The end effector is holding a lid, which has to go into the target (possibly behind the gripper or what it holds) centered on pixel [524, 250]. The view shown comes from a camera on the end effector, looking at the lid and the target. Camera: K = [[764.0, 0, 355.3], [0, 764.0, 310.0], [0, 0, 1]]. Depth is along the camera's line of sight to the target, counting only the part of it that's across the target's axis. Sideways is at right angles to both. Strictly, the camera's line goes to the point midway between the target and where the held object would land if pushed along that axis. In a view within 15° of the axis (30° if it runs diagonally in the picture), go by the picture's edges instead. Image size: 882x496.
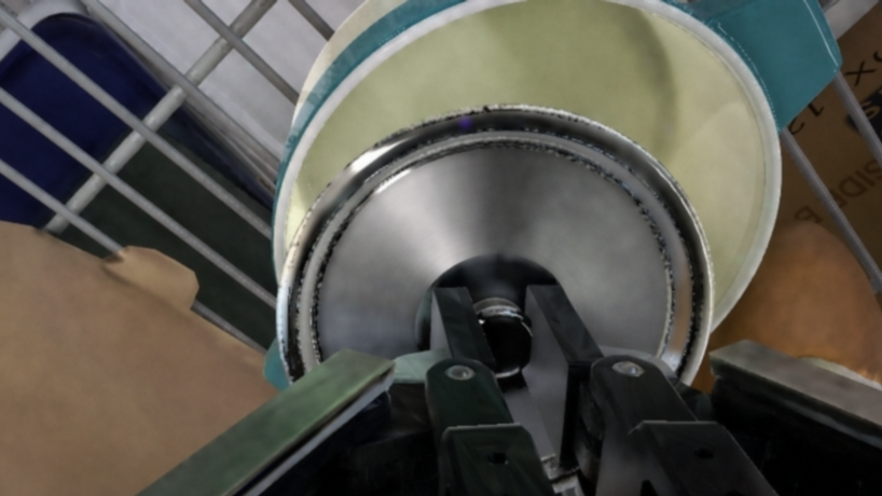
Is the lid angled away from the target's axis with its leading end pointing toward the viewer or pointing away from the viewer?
away
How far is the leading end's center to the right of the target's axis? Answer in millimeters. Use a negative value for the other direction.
-13.5
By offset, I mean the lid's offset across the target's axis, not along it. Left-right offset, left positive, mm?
13.5 mm
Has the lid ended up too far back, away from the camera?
Yes
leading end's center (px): (490, 319)
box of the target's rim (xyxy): [283, 1, 771, 423]
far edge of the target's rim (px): (580, 408)
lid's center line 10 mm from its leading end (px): (496, 338)
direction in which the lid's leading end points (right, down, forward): [0.02, -0.39, 0.92]
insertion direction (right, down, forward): [-0.06, -0.59, 0.80]
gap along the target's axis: 19.6 mm
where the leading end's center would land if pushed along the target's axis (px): (475, 273)
